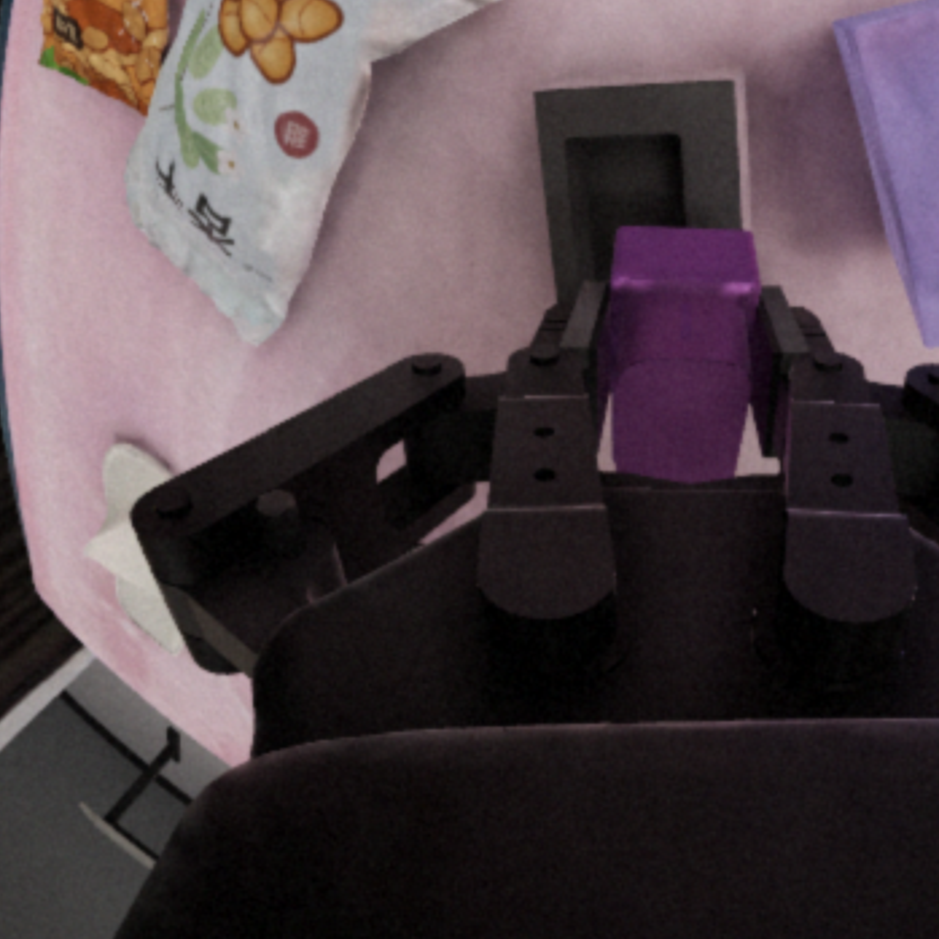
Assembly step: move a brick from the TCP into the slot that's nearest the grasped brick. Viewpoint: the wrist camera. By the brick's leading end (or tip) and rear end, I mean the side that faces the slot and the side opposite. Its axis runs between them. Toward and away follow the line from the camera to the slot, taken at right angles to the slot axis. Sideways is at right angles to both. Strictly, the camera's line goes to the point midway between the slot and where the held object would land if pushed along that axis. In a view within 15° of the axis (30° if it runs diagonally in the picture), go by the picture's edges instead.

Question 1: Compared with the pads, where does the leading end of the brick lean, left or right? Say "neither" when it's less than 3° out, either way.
neither
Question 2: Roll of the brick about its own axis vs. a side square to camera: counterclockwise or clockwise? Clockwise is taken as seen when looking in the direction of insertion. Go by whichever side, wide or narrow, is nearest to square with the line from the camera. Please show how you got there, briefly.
Across its leading end, its midline runs from (616, 330) to (739, 334)
Square to the camera, that would run from (616, 333) to (739, 332)
So it's rolled about 3° clockwise
Answer: clockwise
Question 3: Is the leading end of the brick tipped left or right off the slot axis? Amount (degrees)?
15° left
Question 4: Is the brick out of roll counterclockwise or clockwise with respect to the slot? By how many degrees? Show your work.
Across its leading end, its midline runs from (616, 330) to (739, 334)
Matched to the slot, that would run from (616, 336) to (739, 328)
So it's rolled about 8° clockwise
Answer: 8° clockwise
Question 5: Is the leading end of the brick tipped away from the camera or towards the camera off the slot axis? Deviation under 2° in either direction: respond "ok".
towards
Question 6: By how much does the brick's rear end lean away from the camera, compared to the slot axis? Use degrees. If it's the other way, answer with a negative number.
12
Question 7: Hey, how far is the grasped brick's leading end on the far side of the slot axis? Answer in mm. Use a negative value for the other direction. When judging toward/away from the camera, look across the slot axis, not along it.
4.4
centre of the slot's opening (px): (630, 252)
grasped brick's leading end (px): (677, 333)
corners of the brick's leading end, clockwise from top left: (616, 224), (754, 229), (726, 416), (616, 412)
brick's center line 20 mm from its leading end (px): (677, 394)
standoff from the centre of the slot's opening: 20.6 mm
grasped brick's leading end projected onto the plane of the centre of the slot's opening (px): (690, 299)
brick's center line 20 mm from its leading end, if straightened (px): (662, 373)
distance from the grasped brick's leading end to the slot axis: 20.5 mm
